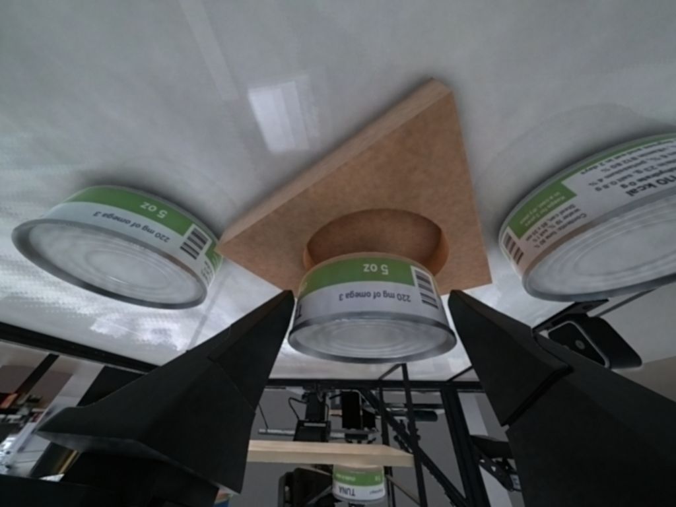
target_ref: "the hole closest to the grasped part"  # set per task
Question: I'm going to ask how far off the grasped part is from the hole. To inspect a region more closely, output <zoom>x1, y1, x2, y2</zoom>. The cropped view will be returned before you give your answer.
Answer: <zoom>260, 130, 570, 440</zoom>
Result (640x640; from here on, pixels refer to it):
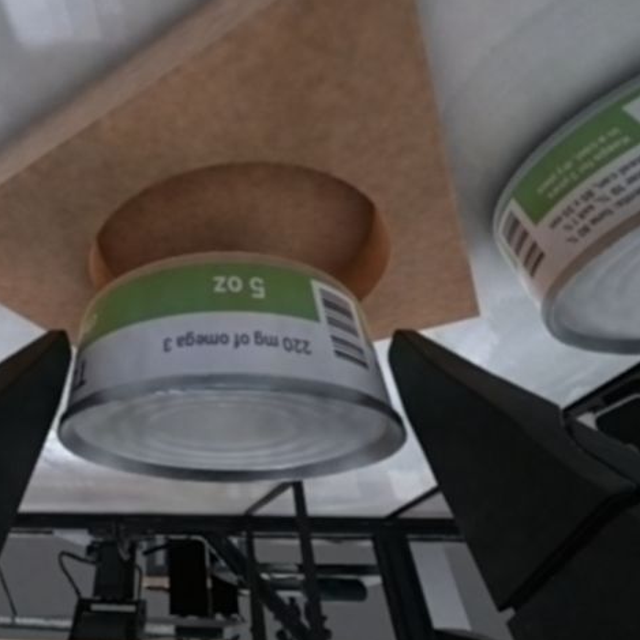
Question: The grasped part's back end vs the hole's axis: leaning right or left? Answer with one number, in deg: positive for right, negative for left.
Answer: -1
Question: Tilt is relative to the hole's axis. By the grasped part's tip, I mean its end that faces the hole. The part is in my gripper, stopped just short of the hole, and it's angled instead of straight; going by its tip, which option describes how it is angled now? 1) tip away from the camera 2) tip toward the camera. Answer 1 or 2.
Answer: 2
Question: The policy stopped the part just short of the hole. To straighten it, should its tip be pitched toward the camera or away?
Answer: Its tip should be pitched away from the camera.
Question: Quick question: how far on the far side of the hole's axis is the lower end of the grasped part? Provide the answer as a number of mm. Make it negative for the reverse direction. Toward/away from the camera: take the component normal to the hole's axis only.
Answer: 15.0
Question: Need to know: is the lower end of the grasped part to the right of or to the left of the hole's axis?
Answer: left
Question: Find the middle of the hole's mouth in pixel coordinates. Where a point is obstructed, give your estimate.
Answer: (233, 278)
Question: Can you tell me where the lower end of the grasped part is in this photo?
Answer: (217, 330)
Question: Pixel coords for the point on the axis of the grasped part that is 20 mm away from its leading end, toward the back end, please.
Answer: (220, 393)
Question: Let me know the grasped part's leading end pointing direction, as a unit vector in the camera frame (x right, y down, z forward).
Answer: [0.04, -0.78, 0.63]
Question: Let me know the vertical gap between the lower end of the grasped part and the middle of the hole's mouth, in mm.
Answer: 8.2
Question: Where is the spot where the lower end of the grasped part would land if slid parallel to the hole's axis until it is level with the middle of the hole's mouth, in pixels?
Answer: (215, 307)
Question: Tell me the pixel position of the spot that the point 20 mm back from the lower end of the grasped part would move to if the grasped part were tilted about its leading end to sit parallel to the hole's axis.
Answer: (221, 392)
